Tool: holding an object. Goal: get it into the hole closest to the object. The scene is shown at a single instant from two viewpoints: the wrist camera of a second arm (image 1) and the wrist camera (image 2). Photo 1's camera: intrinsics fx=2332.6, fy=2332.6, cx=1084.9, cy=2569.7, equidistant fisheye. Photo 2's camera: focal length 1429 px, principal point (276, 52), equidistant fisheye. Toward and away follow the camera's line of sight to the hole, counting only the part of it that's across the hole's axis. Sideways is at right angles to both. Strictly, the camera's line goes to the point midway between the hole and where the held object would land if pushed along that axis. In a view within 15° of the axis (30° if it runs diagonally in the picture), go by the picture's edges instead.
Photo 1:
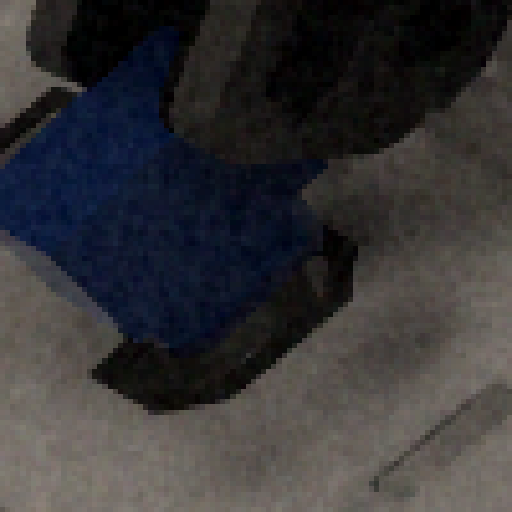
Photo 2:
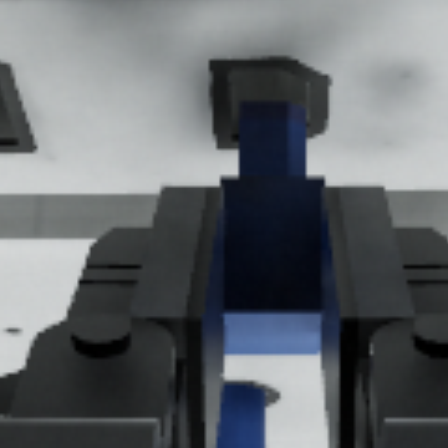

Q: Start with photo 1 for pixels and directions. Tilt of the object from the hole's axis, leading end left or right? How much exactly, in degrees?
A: 6.5 degrees right
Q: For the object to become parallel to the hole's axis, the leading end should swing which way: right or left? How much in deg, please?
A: 6.5 degrees left
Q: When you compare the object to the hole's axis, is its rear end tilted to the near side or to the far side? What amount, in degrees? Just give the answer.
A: 1.4 degrees to the near side
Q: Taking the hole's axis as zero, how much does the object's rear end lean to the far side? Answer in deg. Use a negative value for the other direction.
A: -1.4
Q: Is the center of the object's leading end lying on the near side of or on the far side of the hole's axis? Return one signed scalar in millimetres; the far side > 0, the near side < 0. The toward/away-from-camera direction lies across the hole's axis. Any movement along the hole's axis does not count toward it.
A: 0.3
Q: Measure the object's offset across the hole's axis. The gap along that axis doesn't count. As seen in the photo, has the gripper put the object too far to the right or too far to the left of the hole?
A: It has put it too far to the right.
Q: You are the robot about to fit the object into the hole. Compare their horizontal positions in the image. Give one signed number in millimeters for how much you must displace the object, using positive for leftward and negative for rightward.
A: +1.6 mm
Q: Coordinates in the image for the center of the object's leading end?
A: (238, 283)
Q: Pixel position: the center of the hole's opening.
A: (236, 317)
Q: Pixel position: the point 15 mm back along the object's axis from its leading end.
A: (166, 202)
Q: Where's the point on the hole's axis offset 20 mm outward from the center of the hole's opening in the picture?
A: (161, 194)
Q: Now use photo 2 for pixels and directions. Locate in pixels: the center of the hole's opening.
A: (269, 106)
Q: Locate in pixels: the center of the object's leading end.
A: (272, 127)
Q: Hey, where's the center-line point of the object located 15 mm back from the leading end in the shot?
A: (272, 242)
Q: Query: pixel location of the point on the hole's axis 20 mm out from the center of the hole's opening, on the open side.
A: (272, 250)
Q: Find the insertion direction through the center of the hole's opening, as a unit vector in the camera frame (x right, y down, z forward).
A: [-0.02, -0.85, 0.53]
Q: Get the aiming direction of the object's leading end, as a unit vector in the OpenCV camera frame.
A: [0.00, -0.90, 0.43]
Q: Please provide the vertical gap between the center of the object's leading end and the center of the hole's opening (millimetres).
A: 4.0
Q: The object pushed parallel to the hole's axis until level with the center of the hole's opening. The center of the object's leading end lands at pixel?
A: (271, 99)
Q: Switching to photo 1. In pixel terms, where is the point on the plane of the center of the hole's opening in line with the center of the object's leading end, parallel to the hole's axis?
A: (252, 306)
